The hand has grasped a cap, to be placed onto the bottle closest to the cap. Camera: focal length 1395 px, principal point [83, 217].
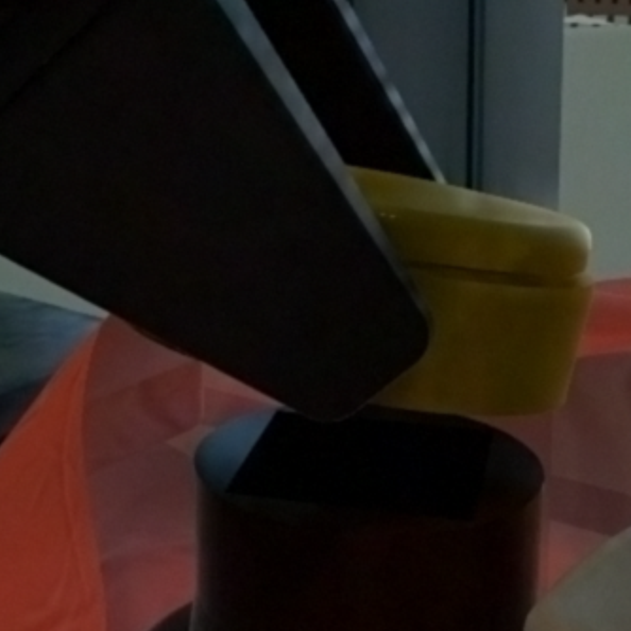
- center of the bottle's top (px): [365, 459]
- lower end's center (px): [337, 347]
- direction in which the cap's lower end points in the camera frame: [-0.16, 0.98, 0.13]
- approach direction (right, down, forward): [0.03, 0.98, 0.21]
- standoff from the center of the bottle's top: 11 mm
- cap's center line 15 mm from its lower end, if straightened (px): [338, 183]
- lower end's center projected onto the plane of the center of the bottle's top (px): [337, 457]

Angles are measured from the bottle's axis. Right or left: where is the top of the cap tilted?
right

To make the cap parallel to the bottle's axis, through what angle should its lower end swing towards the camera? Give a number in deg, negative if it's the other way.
-6.6

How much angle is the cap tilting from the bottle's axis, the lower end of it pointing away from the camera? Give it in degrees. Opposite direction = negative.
-6.6
